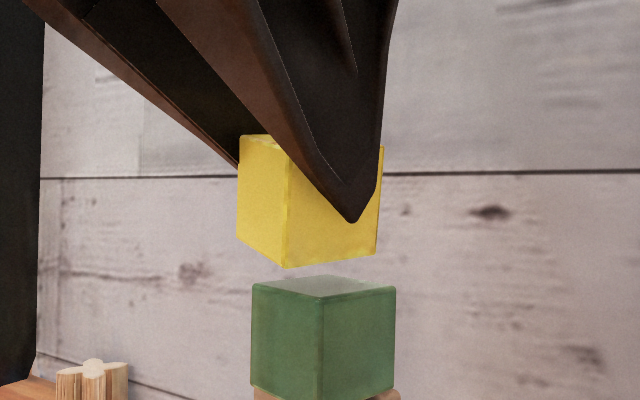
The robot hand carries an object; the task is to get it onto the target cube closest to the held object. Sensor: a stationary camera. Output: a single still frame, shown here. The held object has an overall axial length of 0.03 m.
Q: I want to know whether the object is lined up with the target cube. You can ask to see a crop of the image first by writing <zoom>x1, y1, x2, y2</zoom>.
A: <zoom>200, 50, 550, 400</zoom>
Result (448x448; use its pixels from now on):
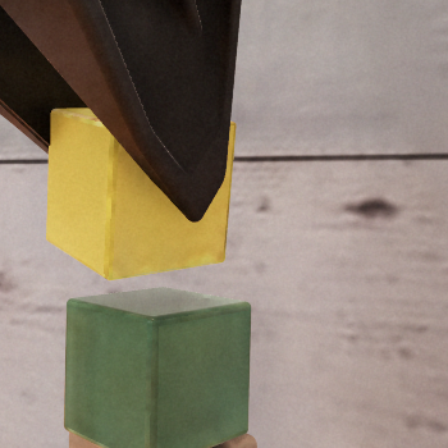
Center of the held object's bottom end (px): (133, 252)
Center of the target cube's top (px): (158, 299)
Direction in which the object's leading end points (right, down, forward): [-0.06, 0.98, 0.20]
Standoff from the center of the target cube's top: 10 mm
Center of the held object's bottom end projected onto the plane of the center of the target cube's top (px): (132, 298)
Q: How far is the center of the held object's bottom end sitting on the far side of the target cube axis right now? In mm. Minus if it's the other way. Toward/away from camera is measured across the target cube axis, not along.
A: +1
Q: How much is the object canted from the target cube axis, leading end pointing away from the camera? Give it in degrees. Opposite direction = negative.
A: +11.7
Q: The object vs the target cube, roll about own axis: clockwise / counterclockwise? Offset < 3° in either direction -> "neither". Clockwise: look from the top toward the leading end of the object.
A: Clockwise
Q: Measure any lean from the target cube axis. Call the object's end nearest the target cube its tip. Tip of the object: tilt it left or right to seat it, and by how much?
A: Right by 2.2°
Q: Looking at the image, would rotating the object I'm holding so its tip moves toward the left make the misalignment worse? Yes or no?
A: Yes
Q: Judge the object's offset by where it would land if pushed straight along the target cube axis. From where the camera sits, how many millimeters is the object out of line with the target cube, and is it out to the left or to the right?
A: 6 mm, to the left
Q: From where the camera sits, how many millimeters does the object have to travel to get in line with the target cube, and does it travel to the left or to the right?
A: 6 mm, to the right
